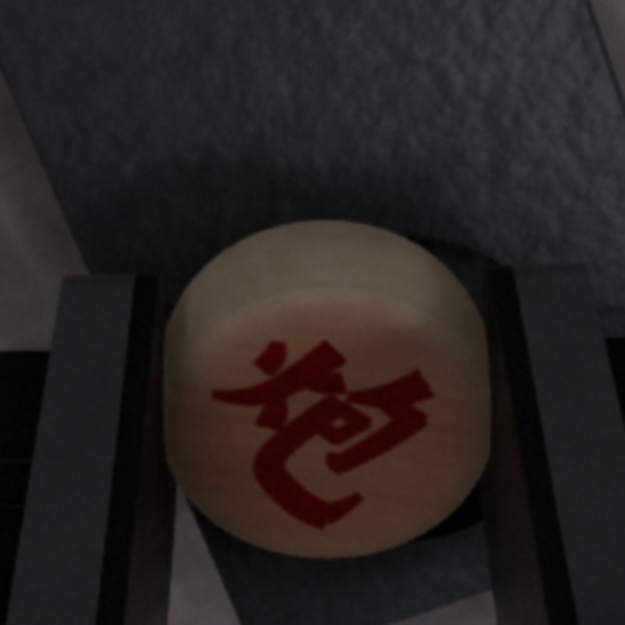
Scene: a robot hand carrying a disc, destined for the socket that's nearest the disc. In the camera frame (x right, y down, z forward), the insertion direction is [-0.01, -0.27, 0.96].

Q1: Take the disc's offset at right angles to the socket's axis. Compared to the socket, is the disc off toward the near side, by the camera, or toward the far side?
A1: Toward the near side, 8 mm.
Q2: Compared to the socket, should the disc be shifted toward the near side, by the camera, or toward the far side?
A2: Toward the far side, 8 mm.
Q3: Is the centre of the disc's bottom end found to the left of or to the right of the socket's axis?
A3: Left
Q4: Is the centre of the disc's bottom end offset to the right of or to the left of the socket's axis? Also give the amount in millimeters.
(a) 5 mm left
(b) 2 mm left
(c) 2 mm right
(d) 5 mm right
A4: a
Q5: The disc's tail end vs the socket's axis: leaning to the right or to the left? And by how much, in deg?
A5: Left, 4°
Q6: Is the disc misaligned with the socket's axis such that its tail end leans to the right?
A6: No
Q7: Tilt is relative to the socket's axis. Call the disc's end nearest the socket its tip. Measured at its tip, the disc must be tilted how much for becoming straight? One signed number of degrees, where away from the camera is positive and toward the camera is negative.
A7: +12°
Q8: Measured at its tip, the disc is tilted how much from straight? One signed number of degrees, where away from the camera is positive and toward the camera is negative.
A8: -12°
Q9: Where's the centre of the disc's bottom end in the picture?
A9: (323, 346)
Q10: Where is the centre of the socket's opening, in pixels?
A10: (400, 392)
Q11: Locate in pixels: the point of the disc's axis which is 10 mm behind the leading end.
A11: (327, 431)
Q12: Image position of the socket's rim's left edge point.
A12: (236, 422)
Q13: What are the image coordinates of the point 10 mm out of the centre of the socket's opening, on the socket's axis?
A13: (413, 449)
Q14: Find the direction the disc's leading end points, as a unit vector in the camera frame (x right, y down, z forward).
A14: [0.02, -0.47, 0.88]
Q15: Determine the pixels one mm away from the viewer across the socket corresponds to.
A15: 11.8
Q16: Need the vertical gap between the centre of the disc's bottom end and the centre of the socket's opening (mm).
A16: 7 mm
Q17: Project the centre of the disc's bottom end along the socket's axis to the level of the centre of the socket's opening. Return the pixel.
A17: (318, 310)
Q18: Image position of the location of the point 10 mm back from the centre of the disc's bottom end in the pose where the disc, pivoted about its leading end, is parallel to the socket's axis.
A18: (332, 403)
